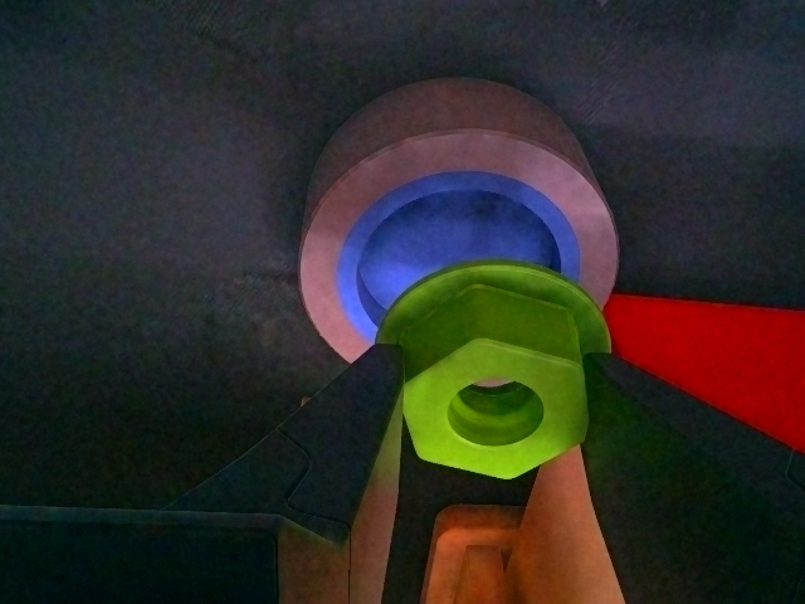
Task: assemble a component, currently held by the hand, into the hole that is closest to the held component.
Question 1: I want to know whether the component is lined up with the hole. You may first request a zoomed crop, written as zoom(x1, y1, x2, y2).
zoom(250, 0, 690, 440)
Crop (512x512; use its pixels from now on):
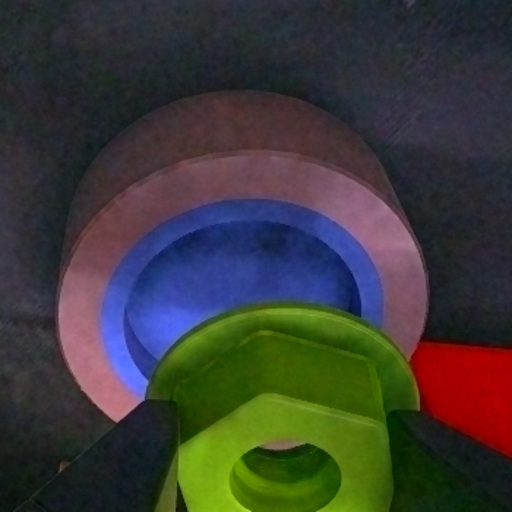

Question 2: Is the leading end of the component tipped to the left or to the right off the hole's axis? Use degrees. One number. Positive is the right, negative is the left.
4

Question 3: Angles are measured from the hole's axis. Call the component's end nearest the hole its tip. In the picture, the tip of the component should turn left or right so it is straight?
left

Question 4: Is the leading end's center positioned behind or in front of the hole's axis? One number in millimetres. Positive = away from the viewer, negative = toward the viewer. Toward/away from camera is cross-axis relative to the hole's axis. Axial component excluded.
-3

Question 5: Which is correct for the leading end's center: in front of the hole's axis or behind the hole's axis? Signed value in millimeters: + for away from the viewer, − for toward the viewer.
-3

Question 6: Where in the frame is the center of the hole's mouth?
[242, 324]

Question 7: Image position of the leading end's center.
[279, 409]

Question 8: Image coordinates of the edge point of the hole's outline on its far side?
[257, 412]

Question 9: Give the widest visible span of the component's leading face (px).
273

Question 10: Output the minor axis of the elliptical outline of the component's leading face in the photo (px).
203

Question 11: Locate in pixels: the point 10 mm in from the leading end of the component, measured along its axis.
[283, 466]

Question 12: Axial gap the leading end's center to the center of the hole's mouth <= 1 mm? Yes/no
no

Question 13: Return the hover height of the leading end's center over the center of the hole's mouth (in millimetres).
24

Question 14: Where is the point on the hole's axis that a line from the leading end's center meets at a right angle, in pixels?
[257, 432]

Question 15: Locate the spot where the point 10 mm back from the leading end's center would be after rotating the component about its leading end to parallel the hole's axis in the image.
[289, 465]

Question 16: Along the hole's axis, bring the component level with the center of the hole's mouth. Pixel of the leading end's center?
[260, 303]
